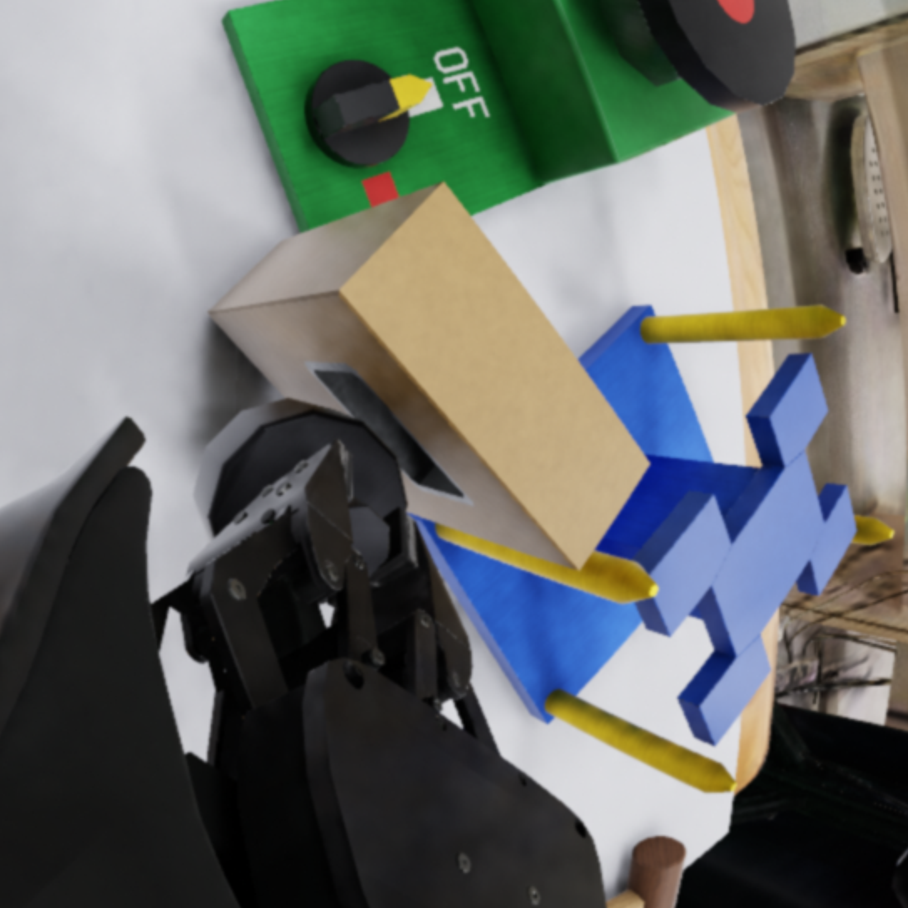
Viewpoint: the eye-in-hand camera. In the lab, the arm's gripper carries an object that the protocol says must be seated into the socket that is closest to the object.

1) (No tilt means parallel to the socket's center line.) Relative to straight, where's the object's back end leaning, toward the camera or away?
It's leaning away from the camera.
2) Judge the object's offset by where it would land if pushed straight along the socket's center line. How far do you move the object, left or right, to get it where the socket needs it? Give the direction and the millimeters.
6.1 mm right
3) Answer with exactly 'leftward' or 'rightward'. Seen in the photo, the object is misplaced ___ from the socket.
leftward
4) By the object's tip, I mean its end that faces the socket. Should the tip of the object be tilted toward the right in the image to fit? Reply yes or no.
no
